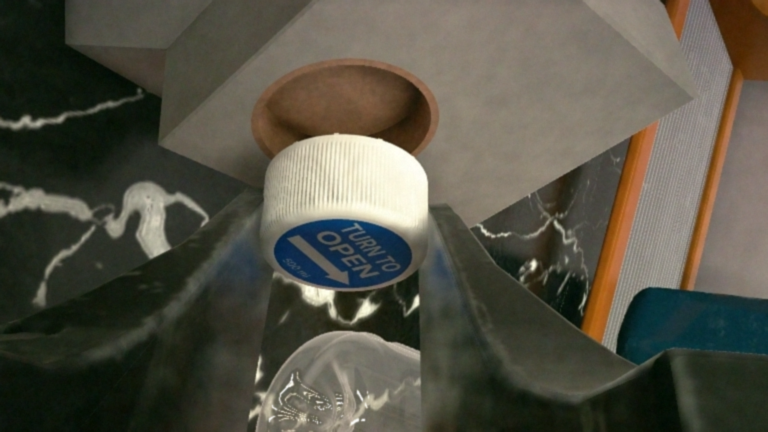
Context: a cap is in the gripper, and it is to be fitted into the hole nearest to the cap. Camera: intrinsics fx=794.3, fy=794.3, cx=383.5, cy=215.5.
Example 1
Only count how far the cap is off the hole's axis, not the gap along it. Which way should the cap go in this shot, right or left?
It should go right.
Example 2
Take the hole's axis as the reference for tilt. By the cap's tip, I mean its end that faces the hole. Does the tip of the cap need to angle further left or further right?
Further left
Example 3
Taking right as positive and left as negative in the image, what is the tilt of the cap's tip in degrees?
6°
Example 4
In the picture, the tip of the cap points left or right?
right
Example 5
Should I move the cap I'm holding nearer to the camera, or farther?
I should move it nearer.
